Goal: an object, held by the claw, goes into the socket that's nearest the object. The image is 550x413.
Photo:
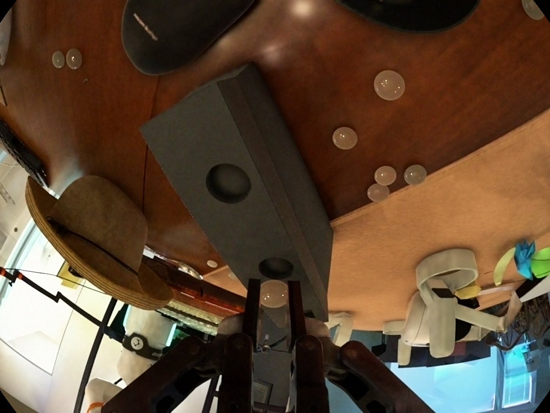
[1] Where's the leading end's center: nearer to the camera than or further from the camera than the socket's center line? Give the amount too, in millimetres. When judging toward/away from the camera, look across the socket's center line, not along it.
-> 4.0 mm further
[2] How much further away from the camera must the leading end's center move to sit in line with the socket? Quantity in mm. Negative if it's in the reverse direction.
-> -4.0
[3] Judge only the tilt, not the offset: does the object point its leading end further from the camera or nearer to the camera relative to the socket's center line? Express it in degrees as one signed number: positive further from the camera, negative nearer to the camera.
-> 15
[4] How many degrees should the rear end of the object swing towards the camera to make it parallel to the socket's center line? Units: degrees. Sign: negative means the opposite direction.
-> -15
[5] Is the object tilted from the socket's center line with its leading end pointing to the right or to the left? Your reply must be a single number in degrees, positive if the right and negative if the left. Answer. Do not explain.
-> -3
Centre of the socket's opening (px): (276, 269)
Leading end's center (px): (273, 289)
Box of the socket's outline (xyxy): [258, 257, 294, 279]
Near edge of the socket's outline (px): (277, 257)
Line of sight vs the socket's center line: 51°
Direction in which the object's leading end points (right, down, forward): [0.01, -0.35, 0.93]
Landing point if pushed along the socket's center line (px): (275, 273)
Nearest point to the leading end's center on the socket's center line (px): (274, 285)
